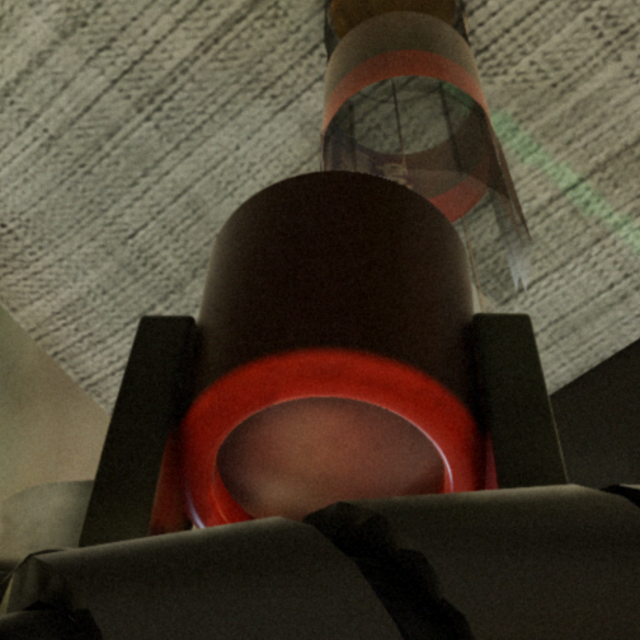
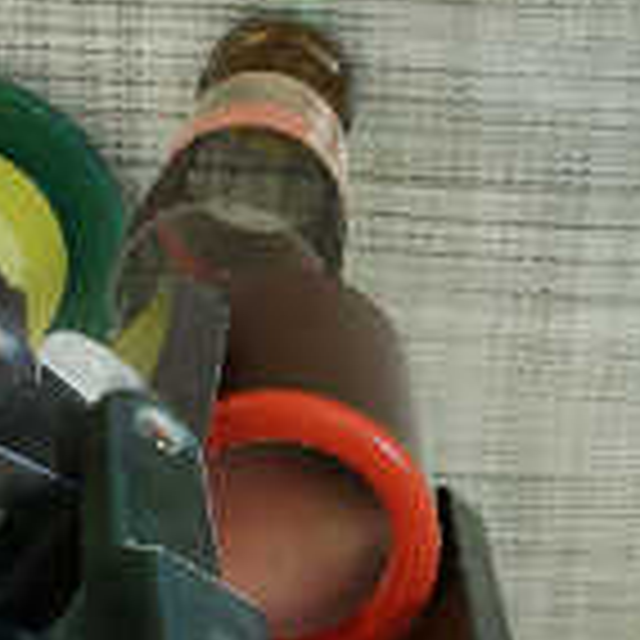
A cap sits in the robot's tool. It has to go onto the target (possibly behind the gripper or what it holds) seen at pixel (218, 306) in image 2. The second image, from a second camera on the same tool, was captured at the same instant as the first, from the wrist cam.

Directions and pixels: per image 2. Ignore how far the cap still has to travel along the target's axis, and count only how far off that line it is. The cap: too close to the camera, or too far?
Too far
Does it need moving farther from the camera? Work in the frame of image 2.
No.
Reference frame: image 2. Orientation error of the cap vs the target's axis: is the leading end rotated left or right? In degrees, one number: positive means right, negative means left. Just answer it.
-3
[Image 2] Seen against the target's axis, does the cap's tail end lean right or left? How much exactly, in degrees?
Right, 3°
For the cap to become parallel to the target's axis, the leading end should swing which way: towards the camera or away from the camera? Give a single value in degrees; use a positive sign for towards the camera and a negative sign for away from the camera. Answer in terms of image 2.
2
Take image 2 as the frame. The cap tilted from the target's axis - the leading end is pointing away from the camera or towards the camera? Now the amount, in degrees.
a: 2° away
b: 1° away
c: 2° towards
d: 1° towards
a
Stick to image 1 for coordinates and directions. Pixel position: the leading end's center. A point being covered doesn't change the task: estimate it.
[338, 282]
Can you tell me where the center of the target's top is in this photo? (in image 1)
[423, 263]
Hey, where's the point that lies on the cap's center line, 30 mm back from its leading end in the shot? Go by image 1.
[335, 432]
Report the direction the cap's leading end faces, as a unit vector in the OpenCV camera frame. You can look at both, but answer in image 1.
[0.06, -0.50, 0.87]
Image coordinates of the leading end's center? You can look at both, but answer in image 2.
[276, 394]
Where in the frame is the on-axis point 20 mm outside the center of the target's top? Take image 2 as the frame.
[197, 375]
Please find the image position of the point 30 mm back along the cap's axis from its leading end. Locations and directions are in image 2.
[265, 515]
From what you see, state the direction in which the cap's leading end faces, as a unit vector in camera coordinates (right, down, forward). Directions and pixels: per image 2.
[0.05, -0.22, 0.97]
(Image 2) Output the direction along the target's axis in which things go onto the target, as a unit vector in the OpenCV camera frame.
[0.11, -0.25, 0.96]
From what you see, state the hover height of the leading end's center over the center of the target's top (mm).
7 mm
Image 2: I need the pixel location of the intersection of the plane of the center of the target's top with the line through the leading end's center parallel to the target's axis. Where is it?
[280, 371]
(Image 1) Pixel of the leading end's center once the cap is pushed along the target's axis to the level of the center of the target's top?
[337, 258]
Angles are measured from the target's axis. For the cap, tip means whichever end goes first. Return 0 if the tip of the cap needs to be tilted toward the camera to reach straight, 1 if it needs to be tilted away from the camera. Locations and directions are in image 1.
1
